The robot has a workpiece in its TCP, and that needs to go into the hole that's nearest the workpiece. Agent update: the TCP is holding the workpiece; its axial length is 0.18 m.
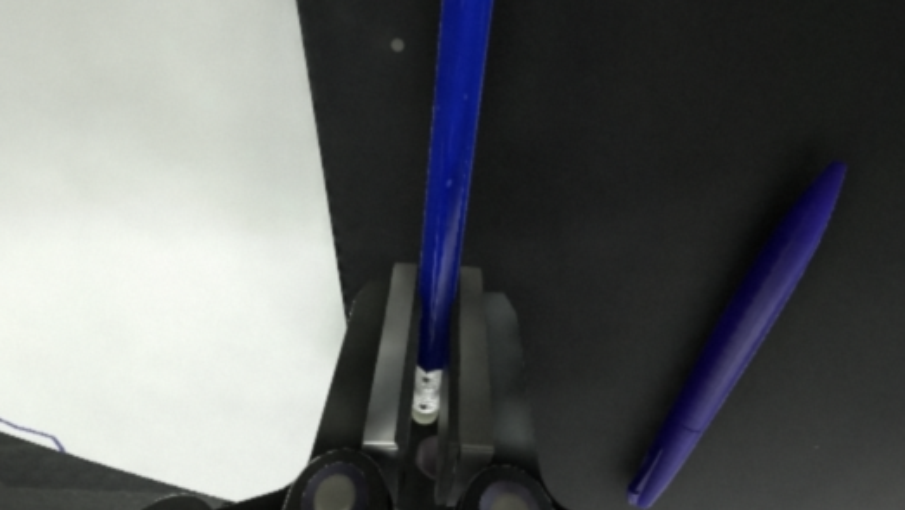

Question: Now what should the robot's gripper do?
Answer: Swing the workpiece's tail end 6° nearer to the camera, pivoting on its leading end. Shift the workpiece 3.6 mm to the right and 3.3 mm nearer to the camera. Then slide it straight in.
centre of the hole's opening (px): (437, 456)
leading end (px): (424, 417)
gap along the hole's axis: 8.9 mm
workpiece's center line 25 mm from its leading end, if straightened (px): (429, 339)
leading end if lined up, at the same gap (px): (439, 433)
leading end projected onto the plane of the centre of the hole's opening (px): (422, 440)
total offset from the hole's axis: 4.9 mm
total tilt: 6°
